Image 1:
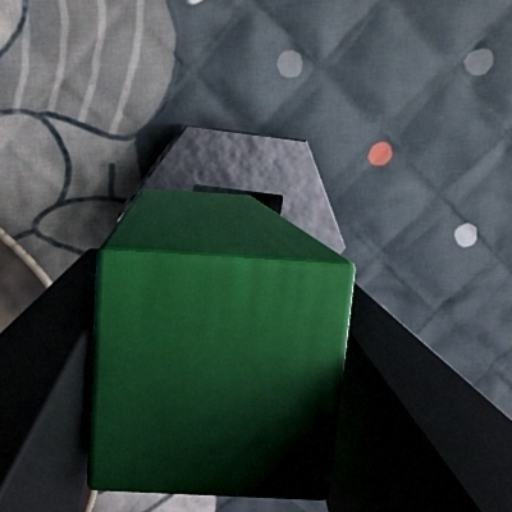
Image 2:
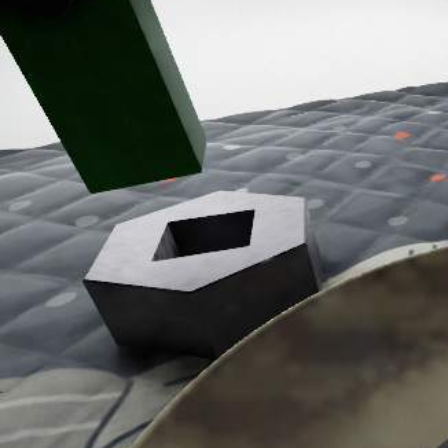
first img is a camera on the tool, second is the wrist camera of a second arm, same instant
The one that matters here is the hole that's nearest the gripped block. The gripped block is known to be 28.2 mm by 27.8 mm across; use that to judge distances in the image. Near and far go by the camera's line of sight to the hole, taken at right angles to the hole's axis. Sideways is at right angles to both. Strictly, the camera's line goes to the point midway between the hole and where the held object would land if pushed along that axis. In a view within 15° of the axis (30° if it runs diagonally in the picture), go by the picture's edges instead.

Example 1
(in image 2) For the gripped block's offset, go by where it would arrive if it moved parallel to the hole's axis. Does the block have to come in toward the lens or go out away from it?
out

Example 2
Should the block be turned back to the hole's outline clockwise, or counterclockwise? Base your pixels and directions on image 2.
clockwise

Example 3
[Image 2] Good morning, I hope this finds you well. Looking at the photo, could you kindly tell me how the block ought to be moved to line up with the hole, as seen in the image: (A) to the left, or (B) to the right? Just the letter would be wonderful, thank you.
B

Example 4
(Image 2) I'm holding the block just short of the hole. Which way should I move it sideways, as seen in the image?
Right.

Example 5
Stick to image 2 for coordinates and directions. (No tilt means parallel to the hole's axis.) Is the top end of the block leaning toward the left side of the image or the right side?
Left side
